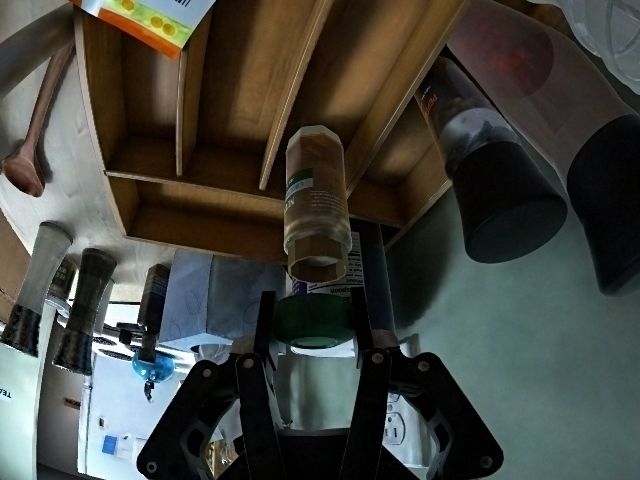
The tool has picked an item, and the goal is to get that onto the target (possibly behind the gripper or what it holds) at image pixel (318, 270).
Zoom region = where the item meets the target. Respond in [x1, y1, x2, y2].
[230, 180, 410, 360]
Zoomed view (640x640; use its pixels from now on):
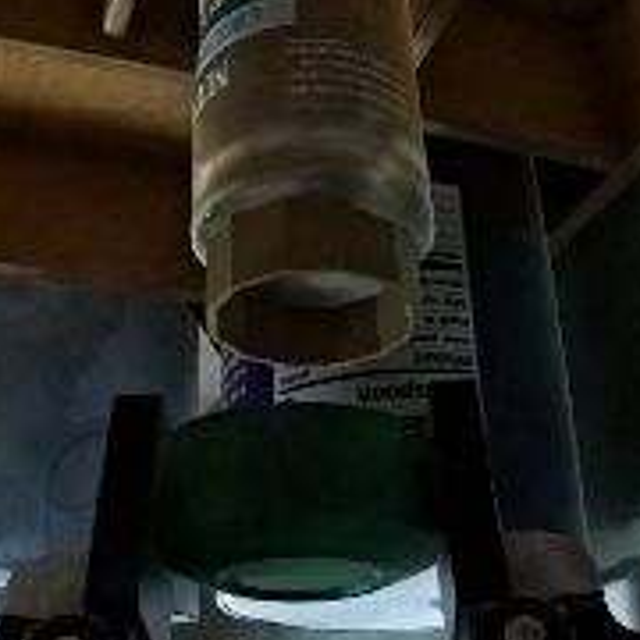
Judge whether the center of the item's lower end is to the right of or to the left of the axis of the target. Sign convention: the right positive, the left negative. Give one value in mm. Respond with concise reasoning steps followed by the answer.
Leading end at [298, 457], target at [313, 323]
Gap along the axis ≈ 25.3 mm
Pushed straight on, it lands at [295, 303]
Its miss has a component of 17.1 px to the left
Scale that way ≈ 6.34 px/mm
Offset = 17.1 / 6.34 = 2.7 mm
Answer: -2.7
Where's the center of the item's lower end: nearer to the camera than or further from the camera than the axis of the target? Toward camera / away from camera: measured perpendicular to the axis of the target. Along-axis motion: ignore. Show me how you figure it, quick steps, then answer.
Leading end at [298, 457], target at [313, 323]
Gap along the axis ≈ 25.3 mm
Pushed straight on, it lands at [295, 303]
Its miss has a component of 20.0 px nearer to the camera
Scale that way ≈ 2.95 px/mm
Offset = 20.0 / 2.95 = 6.8 mm
Answer: nearer
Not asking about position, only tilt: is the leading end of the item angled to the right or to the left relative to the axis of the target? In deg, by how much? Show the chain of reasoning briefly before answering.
Leading end at [298, 457]
10 mm back along its center line: [299, 523]
If it were straight, that would be at [300, 524]
The difference has a component of 0.3 px to the left
At about 7.14 px/mm, that's 0.3 / 7.14 = 0.0 mm
Its tail end leans asin(0.0 / 10) = 0° that way
Answer: 0°
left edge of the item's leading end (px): [158, 459]
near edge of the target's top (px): [312, 267]
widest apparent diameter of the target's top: 216 px
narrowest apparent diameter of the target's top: 99 px
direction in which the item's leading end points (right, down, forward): [-0.02, -0.82, 0.57]
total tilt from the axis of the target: 1°
